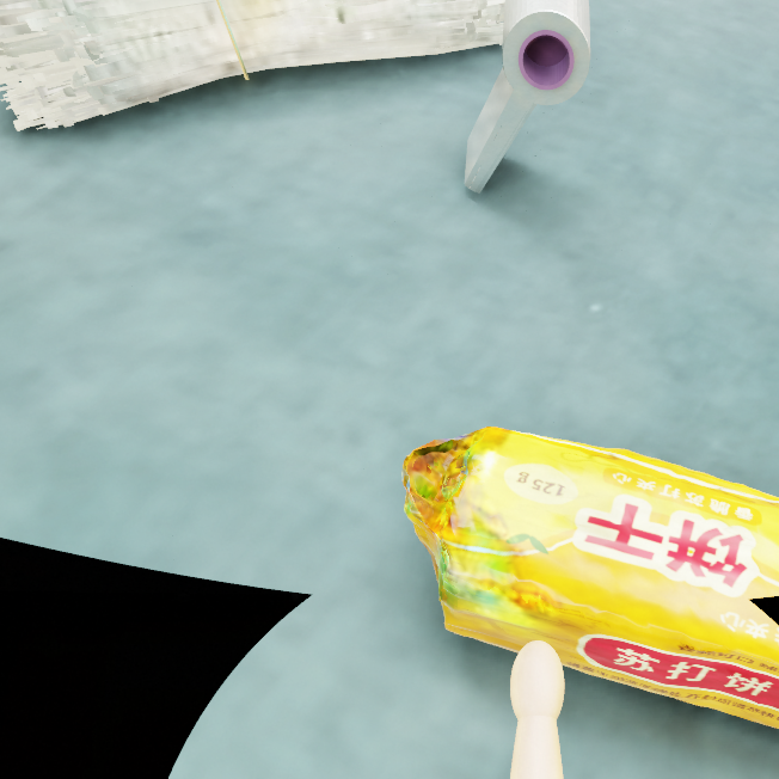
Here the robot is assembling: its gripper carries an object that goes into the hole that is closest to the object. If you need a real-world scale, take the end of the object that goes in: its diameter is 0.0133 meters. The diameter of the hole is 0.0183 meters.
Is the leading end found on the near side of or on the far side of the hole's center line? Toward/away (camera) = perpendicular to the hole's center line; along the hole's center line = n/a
Near side

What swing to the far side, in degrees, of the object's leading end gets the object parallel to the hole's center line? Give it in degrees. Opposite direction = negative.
-2

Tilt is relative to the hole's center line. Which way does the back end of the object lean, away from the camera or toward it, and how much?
Toward the camera, 2 degrees.

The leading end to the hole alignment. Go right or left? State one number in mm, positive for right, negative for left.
0.3

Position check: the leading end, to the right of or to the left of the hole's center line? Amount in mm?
Left, 0.3 mm

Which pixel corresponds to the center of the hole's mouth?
(546, 61)

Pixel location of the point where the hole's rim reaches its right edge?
(569, 61)

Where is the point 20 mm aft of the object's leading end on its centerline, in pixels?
(537, 721)

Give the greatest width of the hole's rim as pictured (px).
51 px

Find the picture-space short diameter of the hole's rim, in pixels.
47 px

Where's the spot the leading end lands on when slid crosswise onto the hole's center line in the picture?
(538, 644)

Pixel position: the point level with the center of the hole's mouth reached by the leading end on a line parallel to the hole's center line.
(545, 54)

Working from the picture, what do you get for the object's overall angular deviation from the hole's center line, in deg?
2°
